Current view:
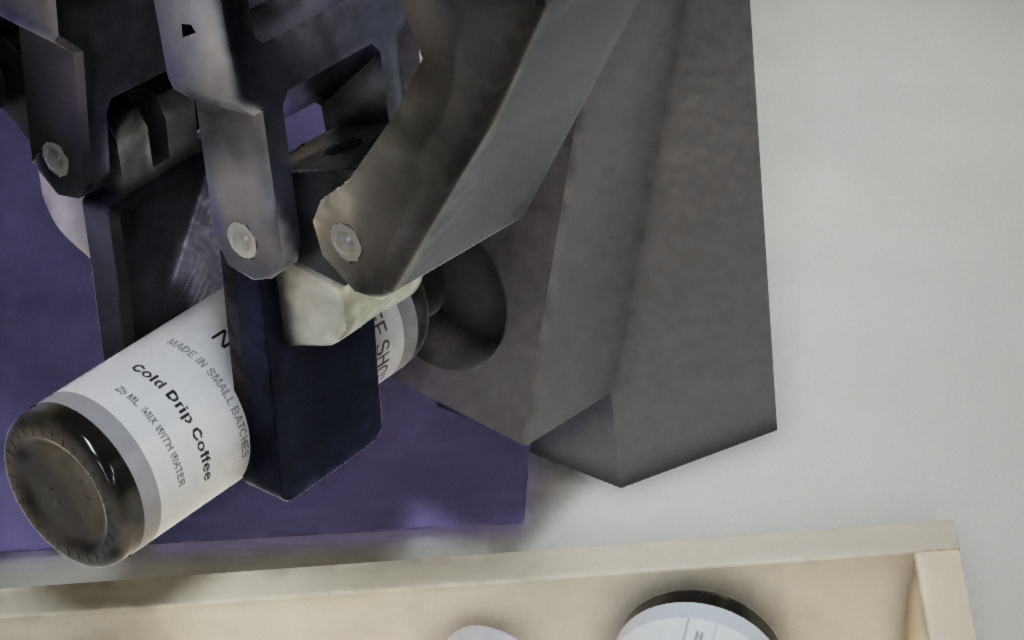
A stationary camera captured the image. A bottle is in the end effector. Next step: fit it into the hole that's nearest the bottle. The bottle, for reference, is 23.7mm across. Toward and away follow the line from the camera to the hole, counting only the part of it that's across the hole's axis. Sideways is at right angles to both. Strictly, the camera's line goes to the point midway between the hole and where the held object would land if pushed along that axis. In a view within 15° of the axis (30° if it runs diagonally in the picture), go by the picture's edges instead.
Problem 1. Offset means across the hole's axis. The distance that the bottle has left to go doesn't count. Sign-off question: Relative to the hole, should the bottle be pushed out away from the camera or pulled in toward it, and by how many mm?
In toward the camera, 2.9 mm
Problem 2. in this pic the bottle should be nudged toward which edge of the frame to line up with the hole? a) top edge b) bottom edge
b
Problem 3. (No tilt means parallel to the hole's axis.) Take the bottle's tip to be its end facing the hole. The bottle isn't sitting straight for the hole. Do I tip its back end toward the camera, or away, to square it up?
Toward
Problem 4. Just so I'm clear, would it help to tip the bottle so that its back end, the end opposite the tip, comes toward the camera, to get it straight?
Yes
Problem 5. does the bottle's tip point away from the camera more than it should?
no
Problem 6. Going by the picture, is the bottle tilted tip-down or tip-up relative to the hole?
tip-up
